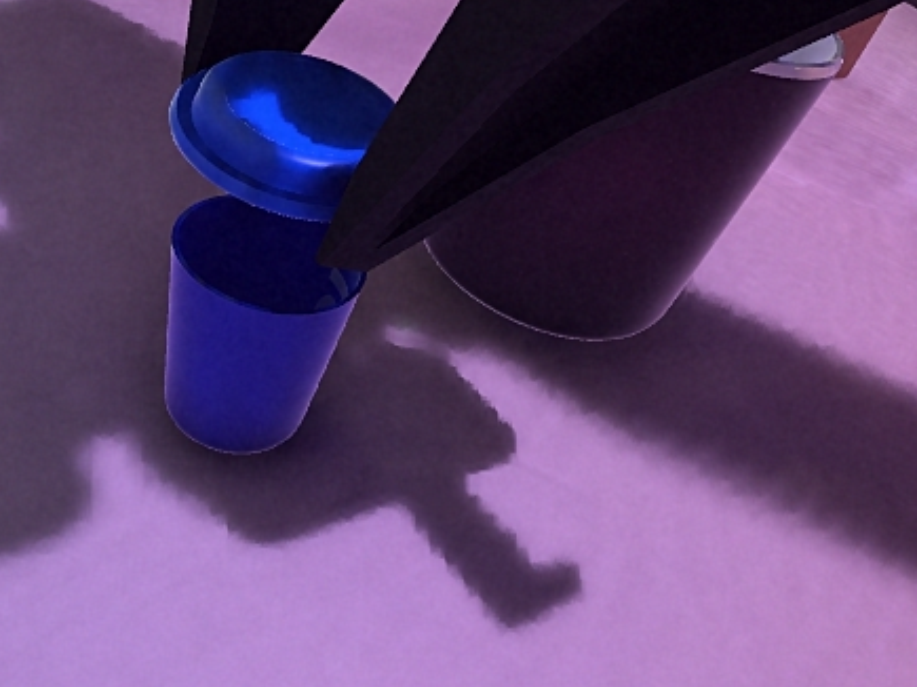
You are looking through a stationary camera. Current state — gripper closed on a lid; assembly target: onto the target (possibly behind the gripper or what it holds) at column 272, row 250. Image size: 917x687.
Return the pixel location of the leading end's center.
(300, 144)
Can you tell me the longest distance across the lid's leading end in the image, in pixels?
261 px
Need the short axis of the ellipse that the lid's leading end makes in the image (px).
141 px
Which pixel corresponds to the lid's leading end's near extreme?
(282, 219)
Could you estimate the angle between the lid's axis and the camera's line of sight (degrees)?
57 deg
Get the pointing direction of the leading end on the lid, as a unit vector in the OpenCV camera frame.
[-0.31, 0.69, 0.65]
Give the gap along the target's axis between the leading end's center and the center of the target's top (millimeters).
18 mm
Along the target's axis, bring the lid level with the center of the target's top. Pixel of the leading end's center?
(277, 238)
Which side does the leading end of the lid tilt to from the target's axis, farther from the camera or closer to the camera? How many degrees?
farther, 4 deg
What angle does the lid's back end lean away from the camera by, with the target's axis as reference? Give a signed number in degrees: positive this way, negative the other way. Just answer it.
-4
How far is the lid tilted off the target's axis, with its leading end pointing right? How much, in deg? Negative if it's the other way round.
1
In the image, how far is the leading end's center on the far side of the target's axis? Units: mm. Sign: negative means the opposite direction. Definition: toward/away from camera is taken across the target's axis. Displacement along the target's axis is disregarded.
3
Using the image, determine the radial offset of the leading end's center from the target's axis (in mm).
4 mm
